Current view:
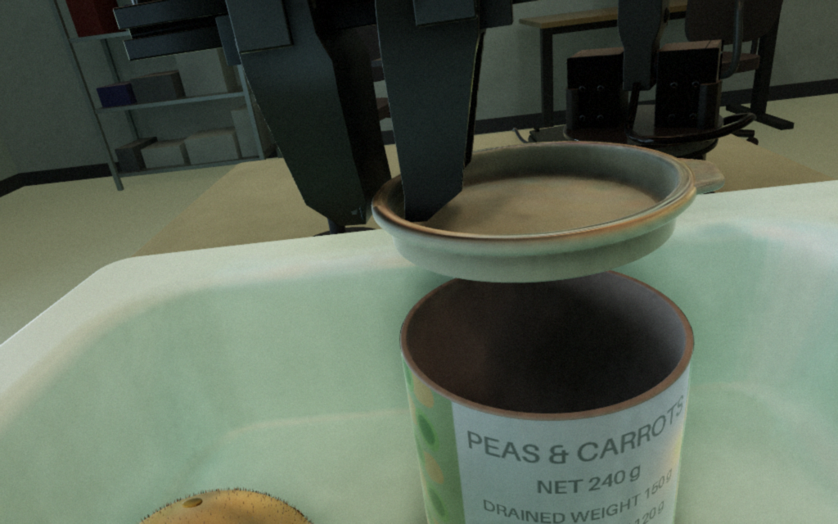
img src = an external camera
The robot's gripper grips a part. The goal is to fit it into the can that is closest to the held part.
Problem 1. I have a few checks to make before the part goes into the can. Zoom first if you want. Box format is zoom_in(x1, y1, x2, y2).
zoom_in(290, 20, 770, 500)
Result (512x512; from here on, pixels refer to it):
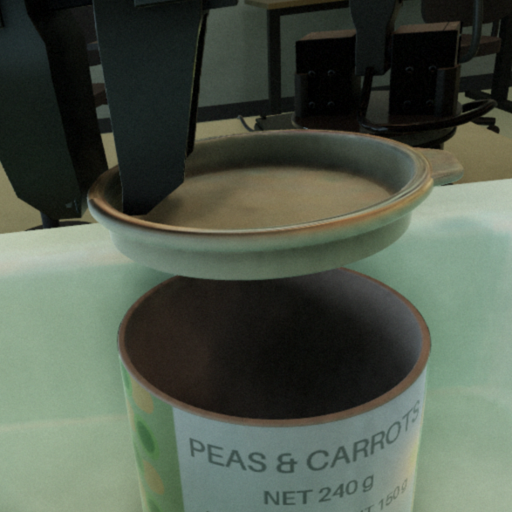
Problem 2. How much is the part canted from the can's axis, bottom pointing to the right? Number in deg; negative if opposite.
1.0
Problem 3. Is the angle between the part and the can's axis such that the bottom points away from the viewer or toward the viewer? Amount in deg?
toward, 0.7 degrees
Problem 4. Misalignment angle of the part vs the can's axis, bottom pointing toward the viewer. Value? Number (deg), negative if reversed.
0.7
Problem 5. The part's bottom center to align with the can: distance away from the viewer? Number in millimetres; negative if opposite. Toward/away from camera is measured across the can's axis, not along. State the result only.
-5
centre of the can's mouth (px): (265,322)
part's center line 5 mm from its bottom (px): (251,191)
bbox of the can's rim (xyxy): [124, 260, 421, 417]
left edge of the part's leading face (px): (112,223)
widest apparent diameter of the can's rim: 297 px
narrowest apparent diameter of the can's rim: 158 px
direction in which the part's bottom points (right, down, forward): [0.13, 0.90, 0.41]
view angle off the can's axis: 57.8 degrees
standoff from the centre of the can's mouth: 22 mm
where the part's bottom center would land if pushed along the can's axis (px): (256,309)
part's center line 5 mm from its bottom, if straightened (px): (252,191)
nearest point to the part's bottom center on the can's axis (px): (262,223)
